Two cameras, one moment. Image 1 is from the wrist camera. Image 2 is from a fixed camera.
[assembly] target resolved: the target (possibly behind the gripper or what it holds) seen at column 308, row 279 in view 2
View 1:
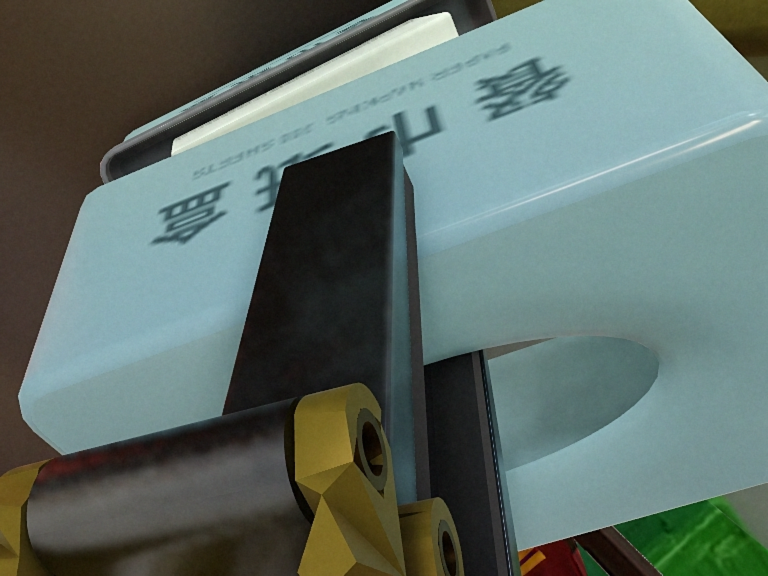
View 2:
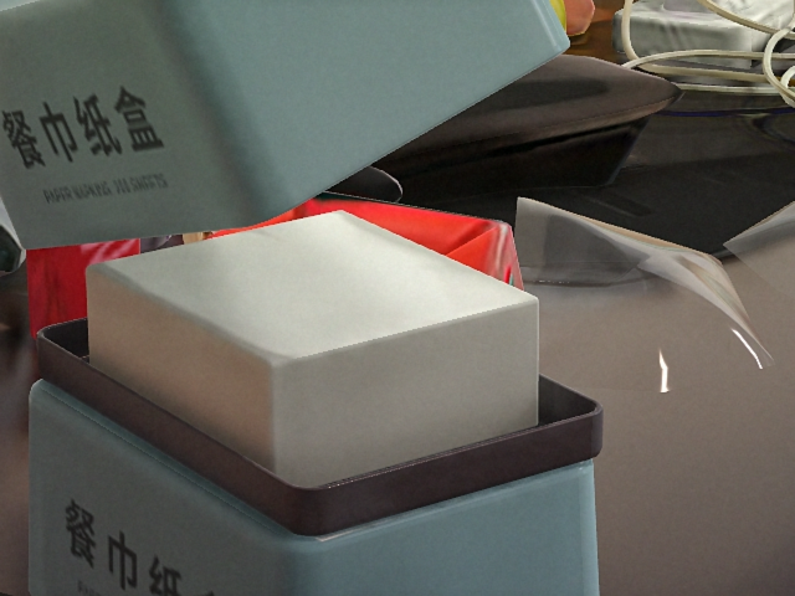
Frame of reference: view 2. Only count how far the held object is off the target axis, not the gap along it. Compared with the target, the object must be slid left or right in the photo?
Right
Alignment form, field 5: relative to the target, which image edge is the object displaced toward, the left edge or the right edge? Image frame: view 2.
Left edge
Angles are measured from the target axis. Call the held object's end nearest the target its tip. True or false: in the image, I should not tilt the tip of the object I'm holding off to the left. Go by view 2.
False
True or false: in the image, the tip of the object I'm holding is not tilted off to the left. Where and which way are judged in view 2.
True
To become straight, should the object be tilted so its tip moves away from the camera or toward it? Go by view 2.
It should be tilted so its tip moves away from the camera.
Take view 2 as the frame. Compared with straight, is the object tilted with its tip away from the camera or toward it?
It's tilted with its tip toward the camera.
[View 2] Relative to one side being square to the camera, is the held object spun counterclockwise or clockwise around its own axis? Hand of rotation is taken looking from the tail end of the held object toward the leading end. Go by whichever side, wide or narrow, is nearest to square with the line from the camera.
Counterclockwise
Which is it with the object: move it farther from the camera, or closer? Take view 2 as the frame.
Move it farther from the camera, 3.9 mm.
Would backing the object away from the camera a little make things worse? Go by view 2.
No
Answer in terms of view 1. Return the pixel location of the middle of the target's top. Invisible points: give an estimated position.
[373, 205]
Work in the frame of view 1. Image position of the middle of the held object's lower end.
[417, 251]
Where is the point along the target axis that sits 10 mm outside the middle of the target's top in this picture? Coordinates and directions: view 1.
[380, 211]
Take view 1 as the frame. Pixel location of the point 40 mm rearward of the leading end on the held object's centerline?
[436, 346]
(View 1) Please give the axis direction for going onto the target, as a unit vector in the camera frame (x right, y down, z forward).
[-0.26, -0.29, 0.92]
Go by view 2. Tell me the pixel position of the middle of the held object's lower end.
[284, 151]
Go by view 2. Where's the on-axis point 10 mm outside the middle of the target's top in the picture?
[307, 247]
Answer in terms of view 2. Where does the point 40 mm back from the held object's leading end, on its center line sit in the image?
[225, 23]
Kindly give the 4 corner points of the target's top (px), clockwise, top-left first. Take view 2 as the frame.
[82, 264], [342, 207], [542, 296], [268, 363]
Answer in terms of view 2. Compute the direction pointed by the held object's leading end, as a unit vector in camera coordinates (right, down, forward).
[0.41, 0.89, 0.21]
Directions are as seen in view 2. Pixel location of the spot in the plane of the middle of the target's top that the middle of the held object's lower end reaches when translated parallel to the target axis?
[287, 284]
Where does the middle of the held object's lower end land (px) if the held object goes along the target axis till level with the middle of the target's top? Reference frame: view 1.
[381, 223]
